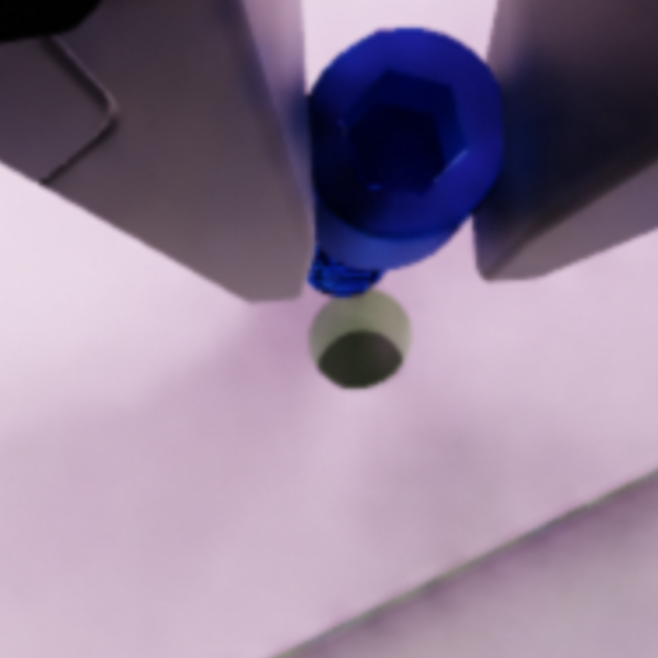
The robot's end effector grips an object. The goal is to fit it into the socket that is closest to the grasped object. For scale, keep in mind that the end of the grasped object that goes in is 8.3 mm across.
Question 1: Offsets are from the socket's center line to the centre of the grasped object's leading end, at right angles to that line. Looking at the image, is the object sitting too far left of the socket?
Yes
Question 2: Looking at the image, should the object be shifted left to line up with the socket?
No
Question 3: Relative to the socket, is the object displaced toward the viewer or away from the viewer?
Away from the viewer
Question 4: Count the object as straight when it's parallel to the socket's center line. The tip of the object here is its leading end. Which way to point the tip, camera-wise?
Toward the camera.
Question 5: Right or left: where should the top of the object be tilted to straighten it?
left
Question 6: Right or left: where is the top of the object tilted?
right
